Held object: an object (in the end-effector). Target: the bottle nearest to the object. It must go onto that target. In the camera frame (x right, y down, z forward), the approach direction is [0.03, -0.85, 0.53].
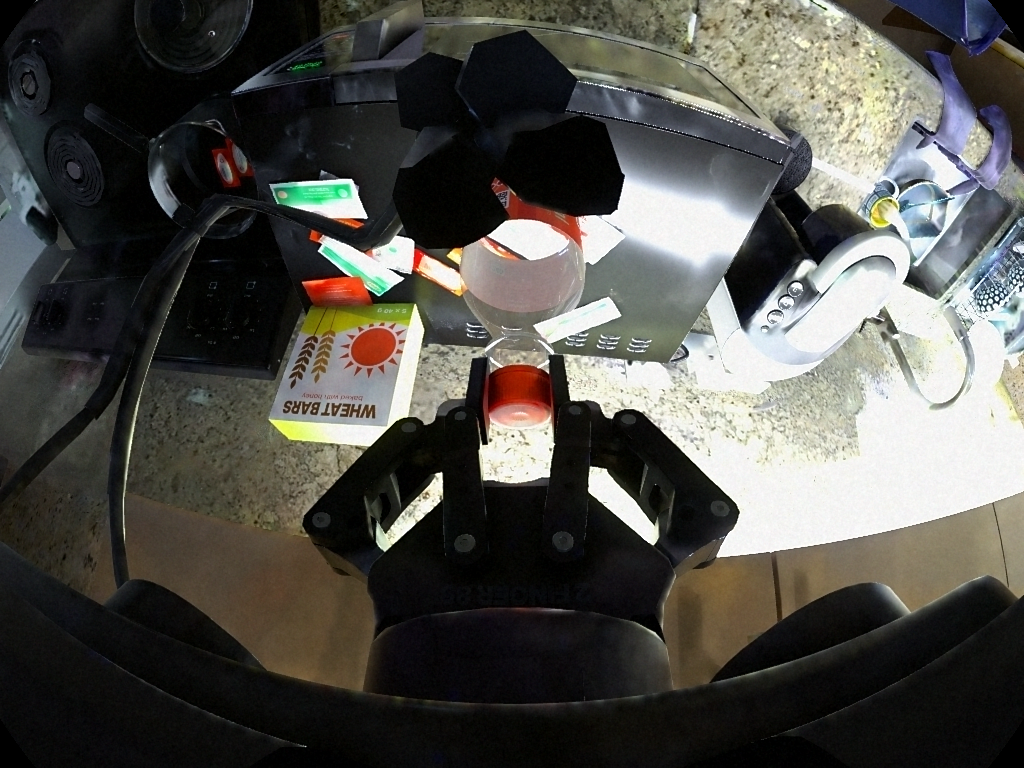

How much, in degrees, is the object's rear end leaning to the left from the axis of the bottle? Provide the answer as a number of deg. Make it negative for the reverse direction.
-1.2
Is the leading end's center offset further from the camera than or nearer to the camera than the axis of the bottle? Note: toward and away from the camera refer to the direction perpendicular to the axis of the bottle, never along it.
Nearer
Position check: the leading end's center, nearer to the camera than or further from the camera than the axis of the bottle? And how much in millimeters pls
Nearer, 3.0 mm
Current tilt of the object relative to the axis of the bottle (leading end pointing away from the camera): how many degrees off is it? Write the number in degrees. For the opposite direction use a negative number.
-0.7
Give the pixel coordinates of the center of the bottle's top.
x=519, y=355
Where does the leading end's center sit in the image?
x=519, y=382
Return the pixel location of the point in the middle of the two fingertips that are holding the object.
x=518, y=371
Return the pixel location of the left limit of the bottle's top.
x=485, y=355
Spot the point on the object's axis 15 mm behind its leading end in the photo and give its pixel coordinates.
x=519, y=412
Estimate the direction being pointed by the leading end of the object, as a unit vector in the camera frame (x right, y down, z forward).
[0.01, -0.85, 0.52]
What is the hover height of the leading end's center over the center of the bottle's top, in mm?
17.1 mm
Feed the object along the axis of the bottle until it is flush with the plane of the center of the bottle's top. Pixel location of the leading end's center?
x=520, y=352
